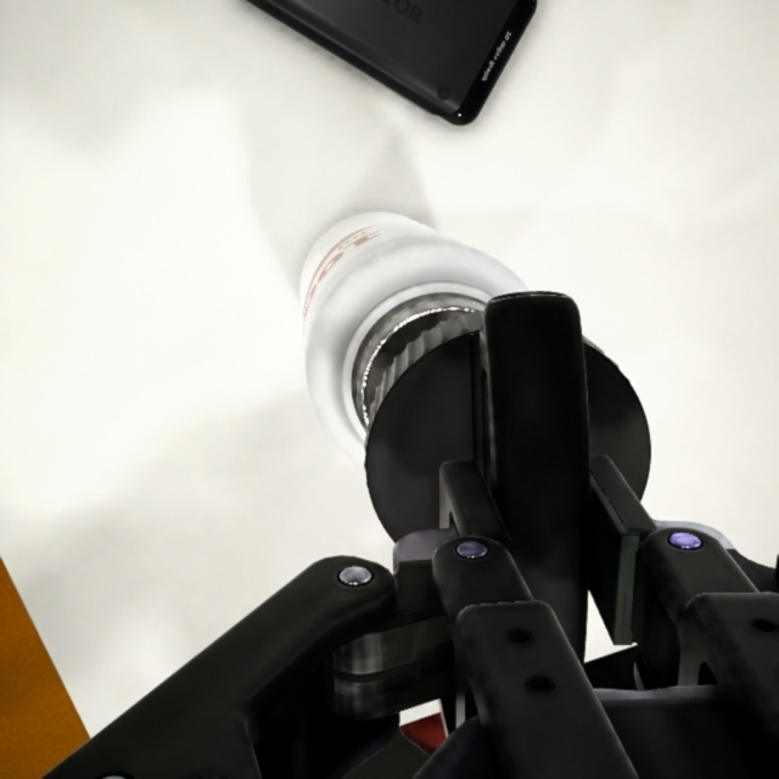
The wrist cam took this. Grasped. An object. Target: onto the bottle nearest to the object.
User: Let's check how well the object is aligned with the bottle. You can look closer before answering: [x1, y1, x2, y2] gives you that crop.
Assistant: [220, 260, 700, 740]
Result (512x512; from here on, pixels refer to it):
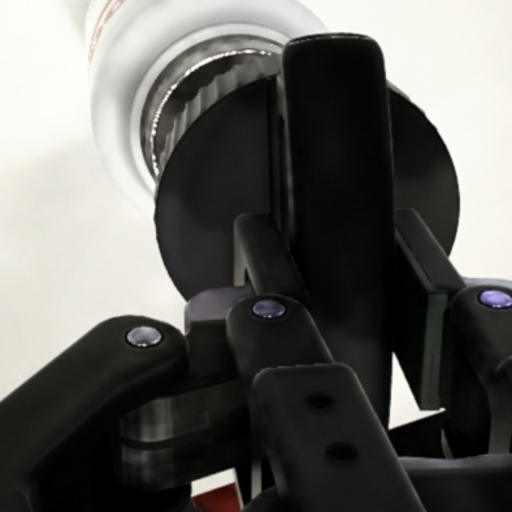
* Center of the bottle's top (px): (245, 142)
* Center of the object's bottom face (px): (294, 183)
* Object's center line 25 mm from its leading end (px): (309, 224)
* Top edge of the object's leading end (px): (300, 48)
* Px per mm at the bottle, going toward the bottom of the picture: 3.2
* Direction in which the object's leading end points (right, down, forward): [-0.01, -0.31, 0.95]
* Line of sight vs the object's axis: 22 deg
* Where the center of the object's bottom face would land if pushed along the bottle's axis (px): (257, 135)
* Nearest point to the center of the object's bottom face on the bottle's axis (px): (279, 192)
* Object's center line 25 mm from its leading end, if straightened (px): (321, 219)
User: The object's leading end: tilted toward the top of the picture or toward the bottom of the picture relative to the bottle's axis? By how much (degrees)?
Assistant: Up, 3 deg
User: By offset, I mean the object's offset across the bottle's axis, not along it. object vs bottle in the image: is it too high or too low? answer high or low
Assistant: high
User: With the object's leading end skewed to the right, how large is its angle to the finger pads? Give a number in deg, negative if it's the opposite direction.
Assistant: 1
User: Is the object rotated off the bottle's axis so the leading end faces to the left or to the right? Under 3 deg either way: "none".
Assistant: Right
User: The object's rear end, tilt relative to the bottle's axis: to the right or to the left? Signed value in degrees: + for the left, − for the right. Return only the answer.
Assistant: 6
